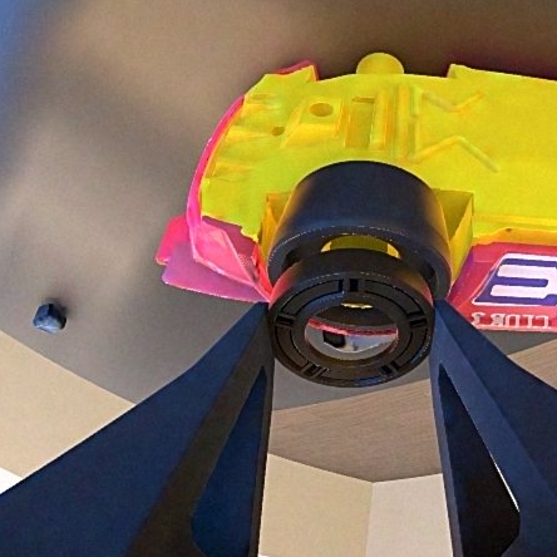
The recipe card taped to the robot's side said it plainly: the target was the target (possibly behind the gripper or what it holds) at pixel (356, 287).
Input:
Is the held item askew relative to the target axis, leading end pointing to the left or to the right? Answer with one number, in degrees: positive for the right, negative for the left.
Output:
-6
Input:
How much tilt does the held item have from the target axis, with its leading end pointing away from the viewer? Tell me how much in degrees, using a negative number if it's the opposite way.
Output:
+15
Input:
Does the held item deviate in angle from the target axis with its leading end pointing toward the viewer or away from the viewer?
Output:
Away
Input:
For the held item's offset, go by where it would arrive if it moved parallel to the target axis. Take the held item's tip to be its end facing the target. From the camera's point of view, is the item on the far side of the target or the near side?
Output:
The near side
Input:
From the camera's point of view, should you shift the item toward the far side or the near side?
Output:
The far side
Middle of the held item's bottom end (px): (350, 311)
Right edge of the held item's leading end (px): (430, 314)
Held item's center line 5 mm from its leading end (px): (351, 326)
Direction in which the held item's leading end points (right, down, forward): [-0.01, -0.49, 0.87]
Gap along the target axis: 8 mm
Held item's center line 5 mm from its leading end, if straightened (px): (348, 329)
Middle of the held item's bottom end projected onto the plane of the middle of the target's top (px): (354, 282)
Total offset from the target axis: 2 mm
